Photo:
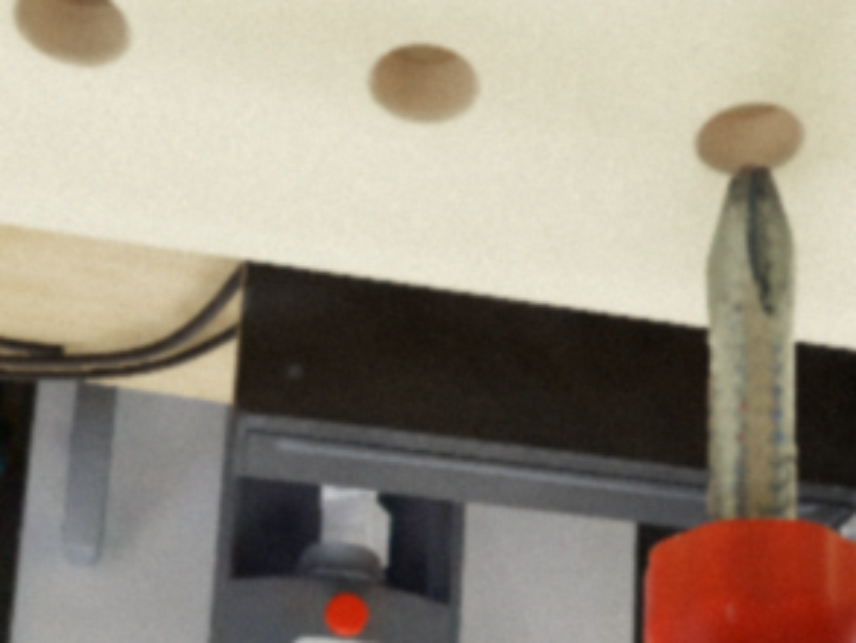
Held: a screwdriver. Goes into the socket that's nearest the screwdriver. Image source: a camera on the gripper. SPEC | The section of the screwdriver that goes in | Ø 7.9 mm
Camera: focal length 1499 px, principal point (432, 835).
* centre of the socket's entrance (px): (749, 141)
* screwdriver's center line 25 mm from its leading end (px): (751, 354)
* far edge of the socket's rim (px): (749, 173)
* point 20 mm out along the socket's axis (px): (749, 288)
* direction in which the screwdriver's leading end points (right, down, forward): [0.05, -0.97, 0.23]
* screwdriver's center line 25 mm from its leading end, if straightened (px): (751, 355)
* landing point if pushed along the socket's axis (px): (751, 165)
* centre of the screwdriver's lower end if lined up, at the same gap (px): (749, 148)
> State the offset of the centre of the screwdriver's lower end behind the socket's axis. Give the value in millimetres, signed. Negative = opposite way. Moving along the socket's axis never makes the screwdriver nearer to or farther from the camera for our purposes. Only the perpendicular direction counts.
4.7
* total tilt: 1 deg
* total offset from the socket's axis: 4.7 mm
